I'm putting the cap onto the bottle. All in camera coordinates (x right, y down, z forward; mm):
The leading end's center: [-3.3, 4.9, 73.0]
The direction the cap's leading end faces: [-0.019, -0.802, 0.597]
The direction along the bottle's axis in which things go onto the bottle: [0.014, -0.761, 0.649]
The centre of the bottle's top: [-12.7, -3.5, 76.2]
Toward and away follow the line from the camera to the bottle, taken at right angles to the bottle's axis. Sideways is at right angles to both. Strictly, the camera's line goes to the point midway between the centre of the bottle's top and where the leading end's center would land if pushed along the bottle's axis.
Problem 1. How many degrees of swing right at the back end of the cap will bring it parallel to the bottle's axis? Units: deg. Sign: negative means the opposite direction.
-2
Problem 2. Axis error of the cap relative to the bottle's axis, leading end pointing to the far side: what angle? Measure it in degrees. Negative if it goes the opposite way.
-3
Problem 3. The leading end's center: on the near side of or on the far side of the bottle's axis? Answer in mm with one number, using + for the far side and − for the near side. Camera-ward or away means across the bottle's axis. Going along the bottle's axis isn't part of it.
2
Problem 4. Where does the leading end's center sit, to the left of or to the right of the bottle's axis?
Right
